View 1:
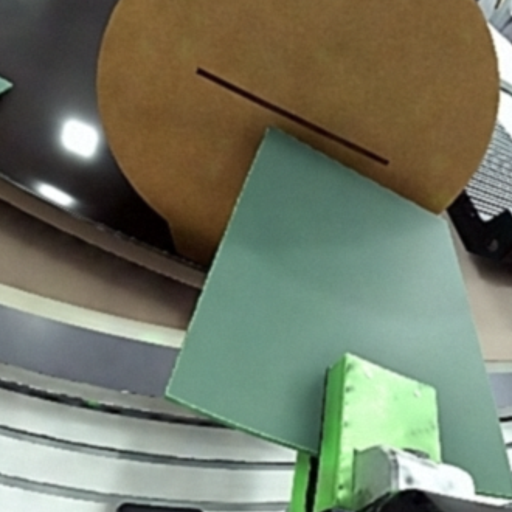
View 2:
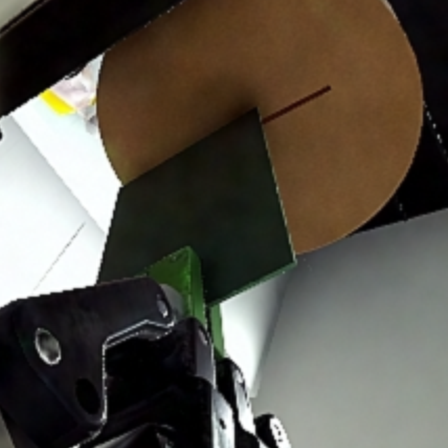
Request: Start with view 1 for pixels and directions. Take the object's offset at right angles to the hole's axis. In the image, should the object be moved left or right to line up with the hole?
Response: Left

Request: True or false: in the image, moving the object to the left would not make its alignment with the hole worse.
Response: True

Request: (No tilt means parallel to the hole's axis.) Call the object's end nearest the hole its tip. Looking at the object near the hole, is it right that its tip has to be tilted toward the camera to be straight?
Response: Yes

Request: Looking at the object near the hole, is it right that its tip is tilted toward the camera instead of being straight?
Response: No

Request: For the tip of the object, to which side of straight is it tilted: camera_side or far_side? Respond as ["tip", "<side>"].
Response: ["tip", "far_side"]

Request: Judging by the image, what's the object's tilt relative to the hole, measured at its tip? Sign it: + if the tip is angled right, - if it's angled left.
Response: 4°

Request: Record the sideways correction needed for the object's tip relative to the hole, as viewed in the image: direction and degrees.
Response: Left, 4°

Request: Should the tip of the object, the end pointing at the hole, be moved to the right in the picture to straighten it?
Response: No

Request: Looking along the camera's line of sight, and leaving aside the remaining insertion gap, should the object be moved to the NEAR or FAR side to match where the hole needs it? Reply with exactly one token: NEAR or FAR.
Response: NEAR

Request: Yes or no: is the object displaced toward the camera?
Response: No

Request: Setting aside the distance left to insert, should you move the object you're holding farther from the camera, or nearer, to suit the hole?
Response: Nearer
